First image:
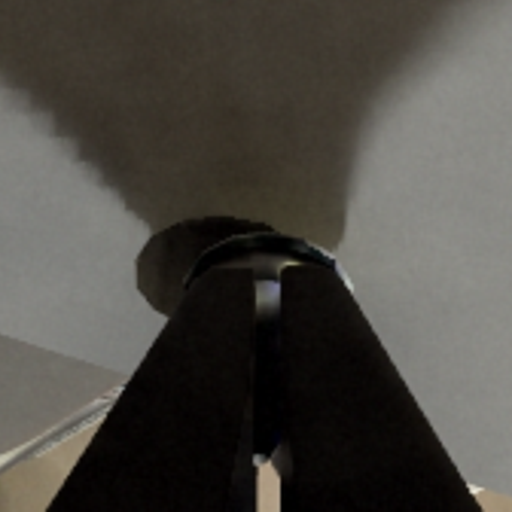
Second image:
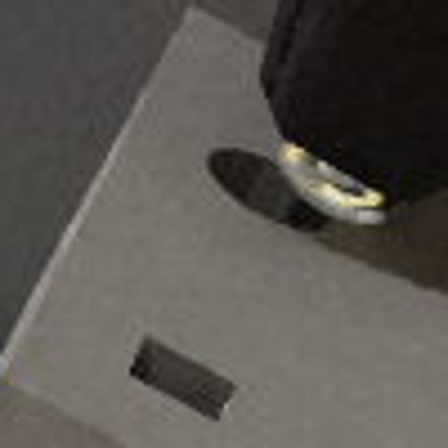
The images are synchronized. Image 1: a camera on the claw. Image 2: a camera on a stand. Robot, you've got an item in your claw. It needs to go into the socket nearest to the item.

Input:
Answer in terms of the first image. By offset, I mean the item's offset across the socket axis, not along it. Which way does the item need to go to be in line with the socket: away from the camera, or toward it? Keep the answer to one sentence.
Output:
It needs to go away from the camera.
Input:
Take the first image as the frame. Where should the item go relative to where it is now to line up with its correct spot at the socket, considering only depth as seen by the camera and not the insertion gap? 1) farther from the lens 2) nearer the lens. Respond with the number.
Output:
1
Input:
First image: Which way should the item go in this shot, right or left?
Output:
It should go left.
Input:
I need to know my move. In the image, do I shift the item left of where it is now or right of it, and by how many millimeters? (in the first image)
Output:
Left of it, 3 mm
